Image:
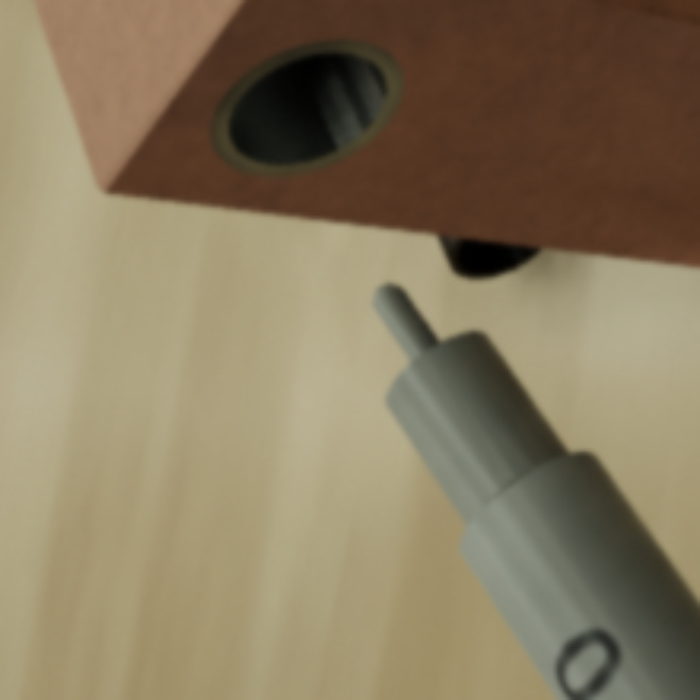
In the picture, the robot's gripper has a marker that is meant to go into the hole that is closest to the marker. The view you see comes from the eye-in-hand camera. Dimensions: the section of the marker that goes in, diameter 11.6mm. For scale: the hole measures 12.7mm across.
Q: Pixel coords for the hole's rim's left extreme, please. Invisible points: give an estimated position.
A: [231, 142]

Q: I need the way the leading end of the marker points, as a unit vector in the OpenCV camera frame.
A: [-0.58, -0.69, 0.44]

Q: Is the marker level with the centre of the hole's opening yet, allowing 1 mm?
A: no

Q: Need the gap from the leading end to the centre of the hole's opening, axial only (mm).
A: 16 mm

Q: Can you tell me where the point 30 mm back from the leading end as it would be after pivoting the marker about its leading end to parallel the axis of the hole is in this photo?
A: [526, 631]

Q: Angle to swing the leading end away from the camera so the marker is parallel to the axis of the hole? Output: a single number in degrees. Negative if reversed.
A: 7

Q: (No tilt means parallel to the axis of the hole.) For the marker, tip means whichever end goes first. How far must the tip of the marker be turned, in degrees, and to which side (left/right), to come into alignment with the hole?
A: 10 degrees, right

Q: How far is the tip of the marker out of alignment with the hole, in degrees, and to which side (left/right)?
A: 10 degrees, left

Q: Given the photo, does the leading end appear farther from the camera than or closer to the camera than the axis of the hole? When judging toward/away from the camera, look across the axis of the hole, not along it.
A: farther
